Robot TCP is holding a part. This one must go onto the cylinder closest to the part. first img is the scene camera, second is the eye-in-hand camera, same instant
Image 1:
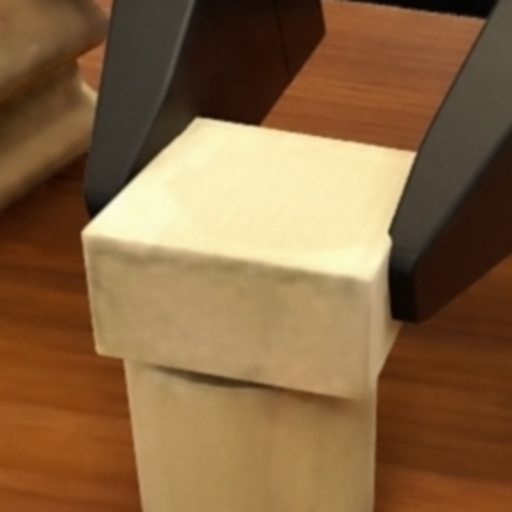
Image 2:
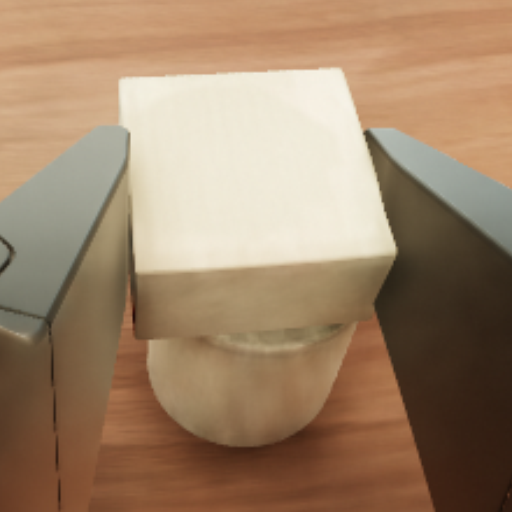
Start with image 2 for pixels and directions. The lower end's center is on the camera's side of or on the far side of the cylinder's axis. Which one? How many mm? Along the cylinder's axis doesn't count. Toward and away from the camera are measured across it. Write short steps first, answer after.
Image 2: lower end at (239, 234), cylinder at (265, 251)
Image 1: lower end at (275, 307), cylinder at (251, 311)
Let g be the gap along the axis, d the offset away from image 2's camera, and s the offset to the right in image 2
s ≈ -3.7 mm
In image 2 it looks 1.4 mm out along the axis: 0.6 g + 0.8 d + 0.02 s = 1.4
In image 1 it looks 0.3 mm out along the axis: 0.83 g - 0.43 d + 0.35 s = 0.3
Solving: g = 2.1 mm, d = 0.3 mm
Final answer: 0.3 mm to the far side

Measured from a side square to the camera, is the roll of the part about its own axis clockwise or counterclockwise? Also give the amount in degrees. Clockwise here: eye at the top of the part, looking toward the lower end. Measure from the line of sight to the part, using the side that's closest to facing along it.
16° counterclockwise

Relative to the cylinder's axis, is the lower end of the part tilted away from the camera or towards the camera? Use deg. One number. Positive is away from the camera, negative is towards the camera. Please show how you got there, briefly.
Lower end at (239, 234)
10 mm back along its center line: (247, 185)
If it were straight, that would be at (248, 184)
The difference has a component of 1.6 px towards the camera
At about 6.32 px/mm, that's 1.6 / 6.32 = 0.3 mm
Its top leans asin(0.3 / 10) = 2° that way, so its lower end points away from the camera
Final answer: 2
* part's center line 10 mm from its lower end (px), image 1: (274, 229)
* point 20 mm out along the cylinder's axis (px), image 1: (242, 153)
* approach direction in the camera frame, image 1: [-0.09, 0.80, 0.59]
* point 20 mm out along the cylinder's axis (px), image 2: (287, 146)
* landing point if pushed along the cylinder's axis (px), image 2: (237, 244)
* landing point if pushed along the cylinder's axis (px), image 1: (276, 322)
